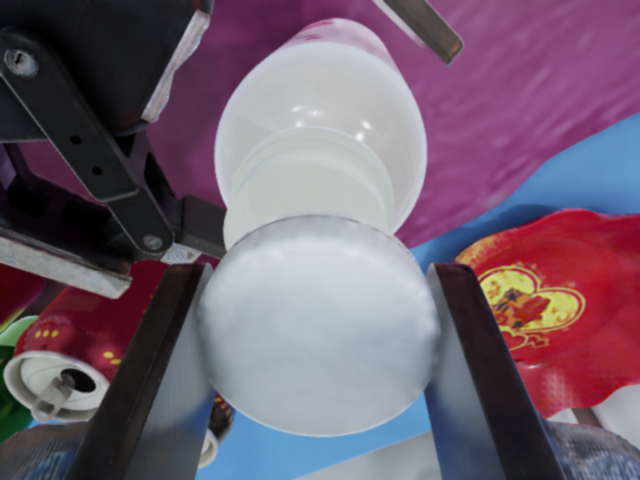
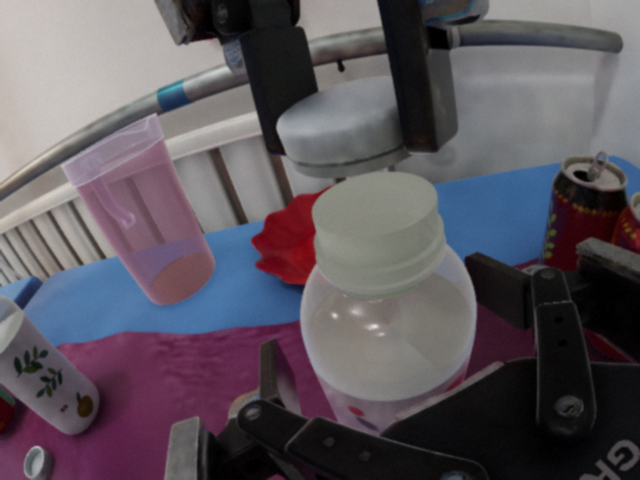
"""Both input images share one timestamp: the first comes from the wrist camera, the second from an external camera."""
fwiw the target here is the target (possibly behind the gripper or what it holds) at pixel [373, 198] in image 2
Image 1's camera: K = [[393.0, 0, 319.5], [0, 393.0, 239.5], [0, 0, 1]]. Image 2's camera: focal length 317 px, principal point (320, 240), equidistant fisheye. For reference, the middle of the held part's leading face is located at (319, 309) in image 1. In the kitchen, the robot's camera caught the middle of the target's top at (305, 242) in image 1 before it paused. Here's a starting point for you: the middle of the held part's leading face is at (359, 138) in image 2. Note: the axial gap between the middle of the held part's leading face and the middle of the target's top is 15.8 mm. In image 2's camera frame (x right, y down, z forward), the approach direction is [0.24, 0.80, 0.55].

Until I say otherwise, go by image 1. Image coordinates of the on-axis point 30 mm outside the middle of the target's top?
(289, 350)
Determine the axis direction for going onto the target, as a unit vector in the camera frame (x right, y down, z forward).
[0.05, -0.52, 0.85]
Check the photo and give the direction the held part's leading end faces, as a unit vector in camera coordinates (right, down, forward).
[0.05, -0.41, 0.91]
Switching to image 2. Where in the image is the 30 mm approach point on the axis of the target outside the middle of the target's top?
(351, 90)
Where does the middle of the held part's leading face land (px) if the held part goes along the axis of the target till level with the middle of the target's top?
(369, 189)
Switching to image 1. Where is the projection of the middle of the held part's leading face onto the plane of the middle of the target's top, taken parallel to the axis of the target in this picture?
(323, 260)
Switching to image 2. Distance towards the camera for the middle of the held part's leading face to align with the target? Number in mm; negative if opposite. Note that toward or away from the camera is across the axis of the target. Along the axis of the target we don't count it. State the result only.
6
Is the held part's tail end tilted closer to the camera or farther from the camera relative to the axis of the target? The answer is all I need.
Closer
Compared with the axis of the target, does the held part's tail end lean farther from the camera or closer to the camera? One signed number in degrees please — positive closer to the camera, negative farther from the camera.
6
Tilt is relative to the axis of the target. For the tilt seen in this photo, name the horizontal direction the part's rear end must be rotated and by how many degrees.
Right, 4°
